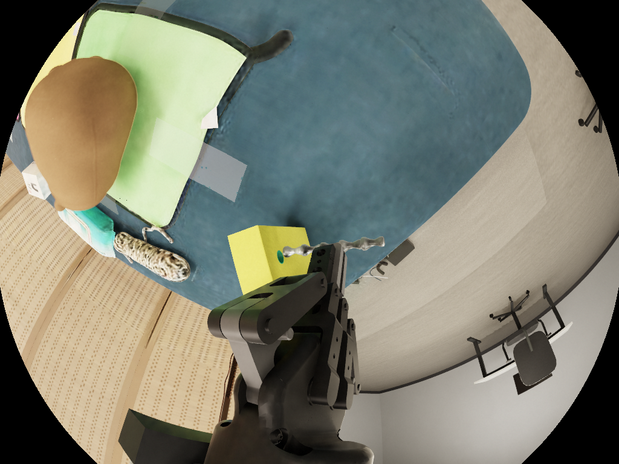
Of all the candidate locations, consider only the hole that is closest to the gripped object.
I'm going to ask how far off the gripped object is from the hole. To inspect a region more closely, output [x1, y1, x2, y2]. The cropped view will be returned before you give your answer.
[240, 210, 340, 310]
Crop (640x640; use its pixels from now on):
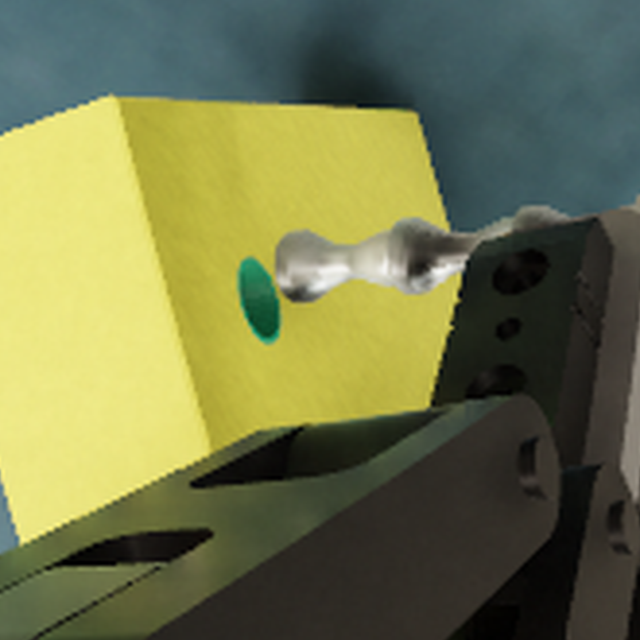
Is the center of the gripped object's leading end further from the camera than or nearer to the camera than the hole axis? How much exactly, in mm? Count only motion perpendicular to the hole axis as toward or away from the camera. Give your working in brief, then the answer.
Leading end at (293, 267), hole at (259, 300)
Gap along the axis ≈ 7.4 mm
Pushed straight in, it lands at (245, 281)
Its miss has a component of 8.6 px nearer to the camera
Scale that way ≈ 3.13 px/mm
Offset = 8.6 / 3.13 = 2.7 mm
=> 2.7 mm nearer
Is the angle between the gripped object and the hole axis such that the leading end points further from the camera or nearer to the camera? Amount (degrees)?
12° further
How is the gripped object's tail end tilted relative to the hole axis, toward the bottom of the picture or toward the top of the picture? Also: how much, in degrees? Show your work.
Leading end at (293, 267)
20 mm back along its center line: (421, 254)
If it were straight, that would be at (430, 228)
The difference has a component of 22.8 px toward the bottom of the picture
At about 7.82 px/mm, that's 22.8 / 7.82 = 2.9 mm
Its tail end leans asin(2.9 / 20) = 8° that way, so its leading end points toward the top of the picture
=> 8° down
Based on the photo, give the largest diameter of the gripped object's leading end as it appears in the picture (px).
73
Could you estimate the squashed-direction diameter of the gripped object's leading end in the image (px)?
42
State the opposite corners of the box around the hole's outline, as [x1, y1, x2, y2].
[240, 262, 278, 338]
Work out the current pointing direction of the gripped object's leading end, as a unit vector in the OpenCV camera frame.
[-0.87, 0.13, 0.48]
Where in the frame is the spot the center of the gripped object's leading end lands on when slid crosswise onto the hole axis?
(307, 287)
